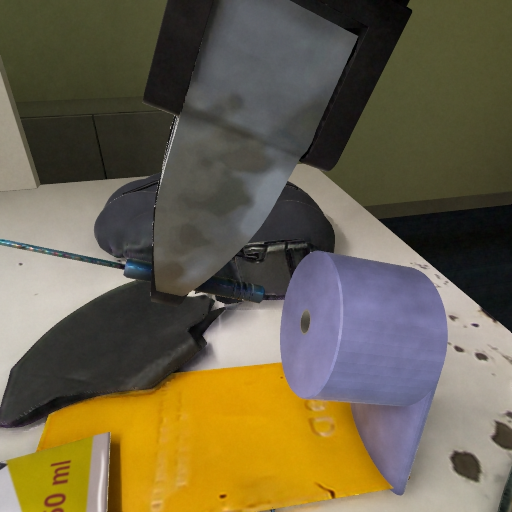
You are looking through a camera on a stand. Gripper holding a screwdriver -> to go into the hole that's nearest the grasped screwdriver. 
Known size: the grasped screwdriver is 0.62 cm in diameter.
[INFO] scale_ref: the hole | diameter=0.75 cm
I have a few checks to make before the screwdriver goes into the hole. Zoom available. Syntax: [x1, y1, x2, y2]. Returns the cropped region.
[190, 200, 340, 350]
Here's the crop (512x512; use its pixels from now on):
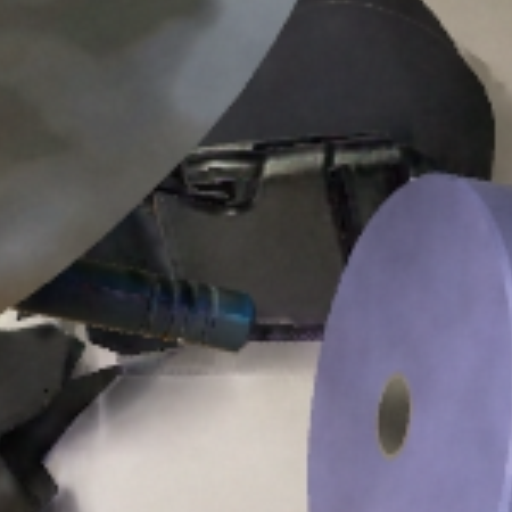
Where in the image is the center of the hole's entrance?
x=393, y=415
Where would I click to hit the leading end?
x=245, y=323
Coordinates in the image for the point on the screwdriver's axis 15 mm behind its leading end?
x=100, y=294
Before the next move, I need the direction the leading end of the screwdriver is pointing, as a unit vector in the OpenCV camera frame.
[0.93, 0.22, 0.30]
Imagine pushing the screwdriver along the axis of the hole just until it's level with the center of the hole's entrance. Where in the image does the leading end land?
x=387, y=344
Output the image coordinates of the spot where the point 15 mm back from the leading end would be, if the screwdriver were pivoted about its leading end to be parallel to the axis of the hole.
x=97, y=302
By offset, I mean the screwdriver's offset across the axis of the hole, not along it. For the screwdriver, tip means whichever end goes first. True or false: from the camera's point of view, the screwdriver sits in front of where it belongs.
False
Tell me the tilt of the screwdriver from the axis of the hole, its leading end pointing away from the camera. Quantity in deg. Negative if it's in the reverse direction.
3
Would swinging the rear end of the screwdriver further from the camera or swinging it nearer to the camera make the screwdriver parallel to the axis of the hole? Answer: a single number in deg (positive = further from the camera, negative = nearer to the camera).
3
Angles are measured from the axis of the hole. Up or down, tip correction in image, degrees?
Up 3°
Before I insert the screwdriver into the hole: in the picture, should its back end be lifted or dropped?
Dropped
